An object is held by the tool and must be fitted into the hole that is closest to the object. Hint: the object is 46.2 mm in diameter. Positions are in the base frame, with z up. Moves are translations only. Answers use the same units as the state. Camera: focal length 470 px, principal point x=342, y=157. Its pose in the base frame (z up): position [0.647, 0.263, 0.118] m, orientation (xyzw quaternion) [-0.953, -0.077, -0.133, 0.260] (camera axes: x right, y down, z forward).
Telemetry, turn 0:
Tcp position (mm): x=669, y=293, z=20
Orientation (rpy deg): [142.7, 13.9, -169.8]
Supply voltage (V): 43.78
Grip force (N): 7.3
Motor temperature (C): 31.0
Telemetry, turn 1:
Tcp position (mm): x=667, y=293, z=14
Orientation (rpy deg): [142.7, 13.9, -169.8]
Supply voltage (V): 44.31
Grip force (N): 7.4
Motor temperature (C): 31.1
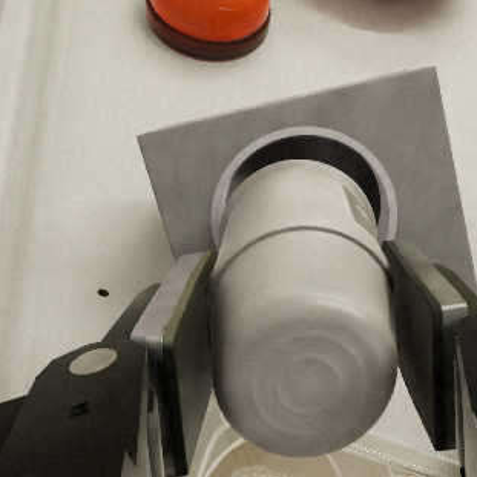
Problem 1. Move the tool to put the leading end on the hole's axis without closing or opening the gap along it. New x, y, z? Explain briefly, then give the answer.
Now at x=667, y=293, z=14
Move by x=1, y=4, z=3
x: 667 + 1 = 668
y: 293 + 4 = 297
z: 14 + 3 = 17
So: x=668, y=297, z=17
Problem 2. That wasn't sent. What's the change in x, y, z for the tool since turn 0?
x=-2, y=0, z=-6
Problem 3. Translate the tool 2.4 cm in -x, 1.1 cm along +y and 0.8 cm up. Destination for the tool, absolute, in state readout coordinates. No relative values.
x=643, y=304, z=22
